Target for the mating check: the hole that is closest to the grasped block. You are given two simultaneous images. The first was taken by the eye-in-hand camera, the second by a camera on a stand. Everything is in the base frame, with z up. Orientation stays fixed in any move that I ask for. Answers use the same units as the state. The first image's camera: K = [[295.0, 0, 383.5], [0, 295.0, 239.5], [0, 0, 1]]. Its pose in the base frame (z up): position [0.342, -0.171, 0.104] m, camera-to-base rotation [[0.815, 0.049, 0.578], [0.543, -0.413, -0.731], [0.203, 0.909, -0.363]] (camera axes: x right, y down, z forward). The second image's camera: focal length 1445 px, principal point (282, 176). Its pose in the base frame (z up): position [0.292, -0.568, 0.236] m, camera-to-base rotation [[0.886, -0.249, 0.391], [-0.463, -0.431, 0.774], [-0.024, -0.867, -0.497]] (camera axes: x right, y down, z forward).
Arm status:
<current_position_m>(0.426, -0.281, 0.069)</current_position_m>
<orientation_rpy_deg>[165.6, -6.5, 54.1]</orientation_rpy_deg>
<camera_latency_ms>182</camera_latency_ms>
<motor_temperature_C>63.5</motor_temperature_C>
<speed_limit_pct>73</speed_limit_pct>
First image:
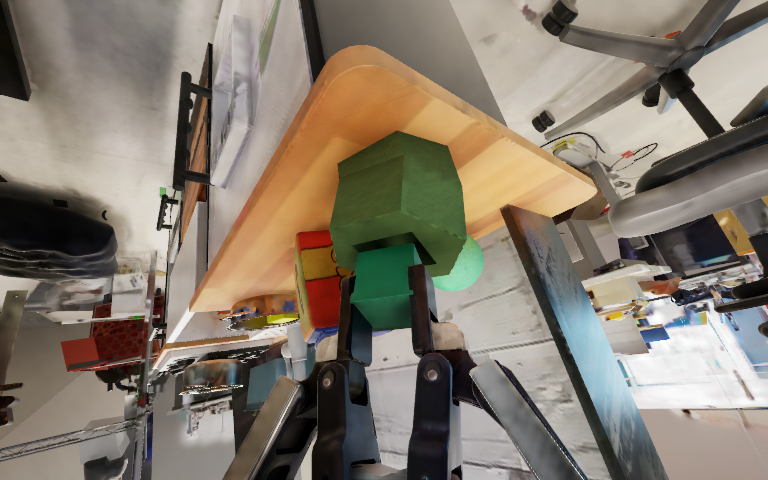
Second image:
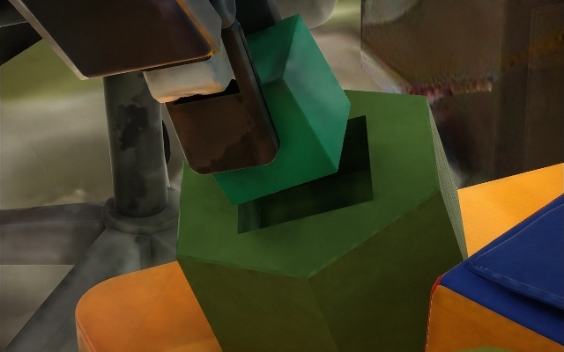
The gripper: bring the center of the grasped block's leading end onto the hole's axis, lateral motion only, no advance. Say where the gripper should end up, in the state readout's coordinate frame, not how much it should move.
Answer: (0.427, -0.281, 0.069)
